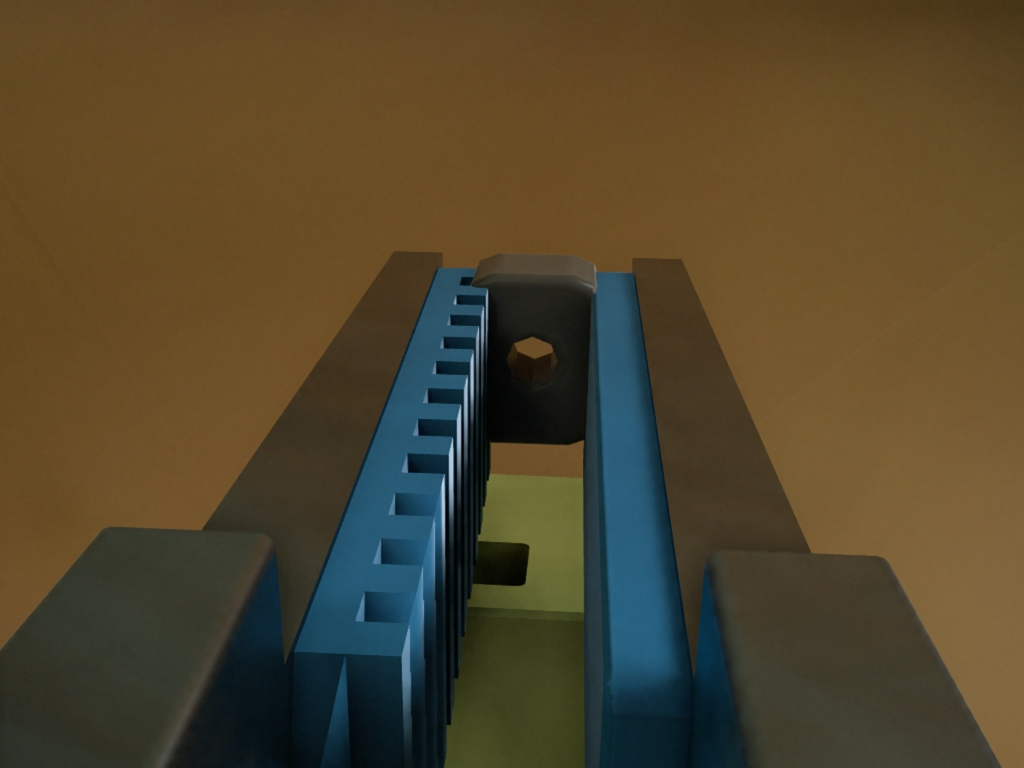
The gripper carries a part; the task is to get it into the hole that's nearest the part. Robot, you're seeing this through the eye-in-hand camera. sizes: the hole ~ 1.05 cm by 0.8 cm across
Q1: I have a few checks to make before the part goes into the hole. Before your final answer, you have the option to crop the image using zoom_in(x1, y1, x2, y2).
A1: zoom_in(370, 170, 830, 630)
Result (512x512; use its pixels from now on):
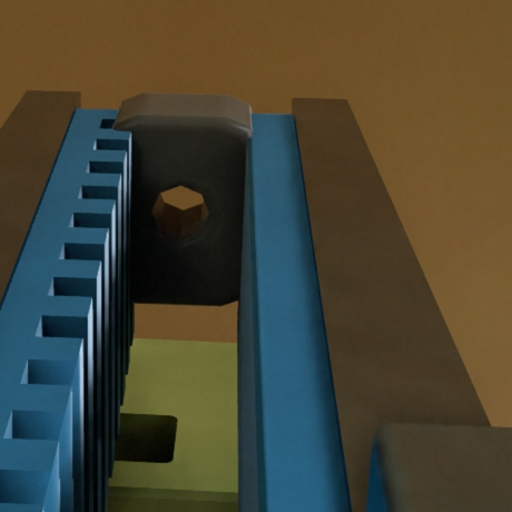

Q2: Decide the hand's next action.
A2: Swing the part's rear end 5° further from the camera, pivoting on its leading end. Move the part 5.2 mm to the left. Then guide it straight in.

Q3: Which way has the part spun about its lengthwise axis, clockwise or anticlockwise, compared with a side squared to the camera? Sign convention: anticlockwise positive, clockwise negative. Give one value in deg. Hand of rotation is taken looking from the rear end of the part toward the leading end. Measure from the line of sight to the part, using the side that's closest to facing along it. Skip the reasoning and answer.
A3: -2

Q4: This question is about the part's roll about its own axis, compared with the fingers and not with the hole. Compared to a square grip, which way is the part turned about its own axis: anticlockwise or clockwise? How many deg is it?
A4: 0°

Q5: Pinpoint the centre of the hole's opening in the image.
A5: [99, 434]

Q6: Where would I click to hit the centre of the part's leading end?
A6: [180, 287]

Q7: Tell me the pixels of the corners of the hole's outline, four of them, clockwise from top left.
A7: [32, 408], [178, 415], [172, 463], [13, 455]

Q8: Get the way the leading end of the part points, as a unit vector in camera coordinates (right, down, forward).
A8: [-0.02, 0.94, 0.35]

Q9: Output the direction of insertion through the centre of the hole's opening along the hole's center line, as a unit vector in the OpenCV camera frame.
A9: [-0.03, 0.96, 0.26]

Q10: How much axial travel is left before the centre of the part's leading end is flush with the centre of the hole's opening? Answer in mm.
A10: 10.7 mm

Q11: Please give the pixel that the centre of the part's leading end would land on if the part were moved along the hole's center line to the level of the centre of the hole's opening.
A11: [175, 435]

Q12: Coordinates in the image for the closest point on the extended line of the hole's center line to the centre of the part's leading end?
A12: [101, 286]

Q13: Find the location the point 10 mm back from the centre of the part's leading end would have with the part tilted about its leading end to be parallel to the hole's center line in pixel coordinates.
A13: [185, 139]
